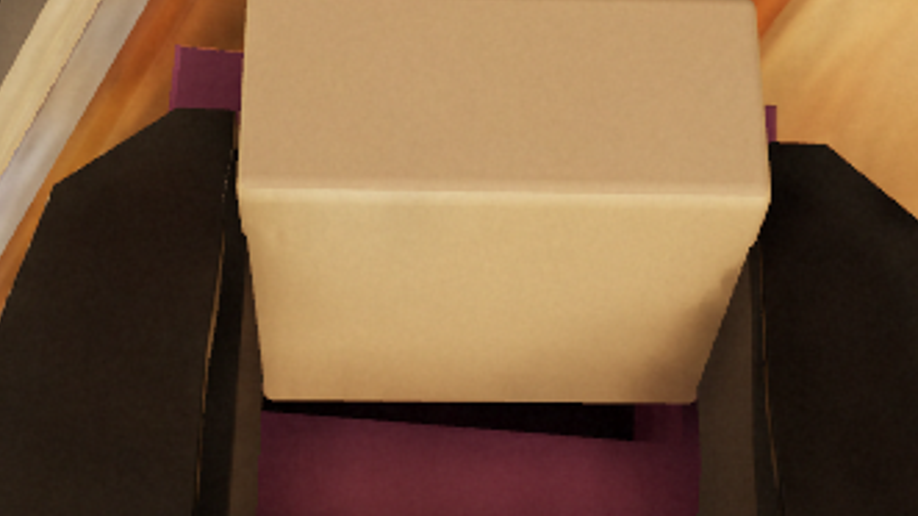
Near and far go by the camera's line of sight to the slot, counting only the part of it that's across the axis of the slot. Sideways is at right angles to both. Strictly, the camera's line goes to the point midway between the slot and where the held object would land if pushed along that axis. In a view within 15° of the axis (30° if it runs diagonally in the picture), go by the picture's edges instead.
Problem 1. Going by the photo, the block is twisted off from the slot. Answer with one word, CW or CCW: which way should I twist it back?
CW
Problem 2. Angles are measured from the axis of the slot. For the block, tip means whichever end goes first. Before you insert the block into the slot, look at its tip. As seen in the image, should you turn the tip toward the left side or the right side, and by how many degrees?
The left side, 6 degrees
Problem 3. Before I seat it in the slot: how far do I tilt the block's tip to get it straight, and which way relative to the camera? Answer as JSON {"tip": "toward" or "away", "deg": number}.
{"tip": "away", "deg": 5}
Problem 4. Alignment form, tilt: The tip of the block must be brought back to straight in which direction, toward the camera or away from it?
The tip must be brought back 5° away from the camera.
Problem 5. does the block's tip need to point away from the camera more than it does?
yes
